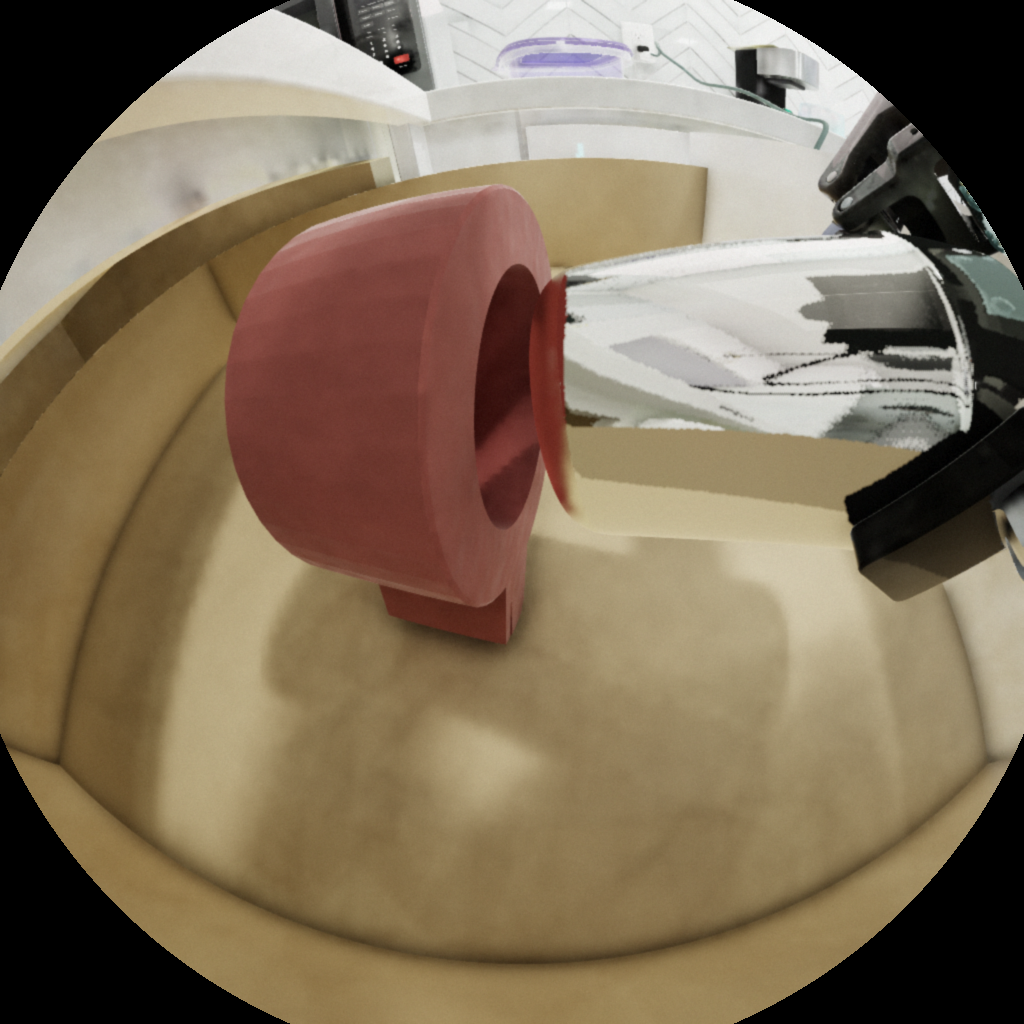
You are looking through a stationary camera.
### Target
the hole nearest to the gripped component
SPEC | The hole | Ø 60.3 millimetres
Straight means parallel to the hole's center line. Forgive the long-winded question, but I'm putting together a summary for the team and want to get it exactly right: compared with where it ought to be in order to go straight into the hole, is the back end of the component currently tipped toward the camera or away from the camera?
Toward

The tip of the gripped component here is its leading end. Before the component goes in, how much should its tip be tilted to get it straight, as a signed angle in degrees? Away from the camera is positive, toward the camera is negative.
-10.4°

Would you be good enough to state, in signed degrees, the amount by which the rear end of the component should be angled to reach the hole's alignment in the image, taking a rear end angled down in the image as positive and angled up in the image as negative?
+10.9°

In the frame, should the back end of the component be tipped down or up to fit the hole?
down

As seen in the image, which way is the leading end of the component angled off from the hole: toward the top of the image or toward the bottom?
bottom
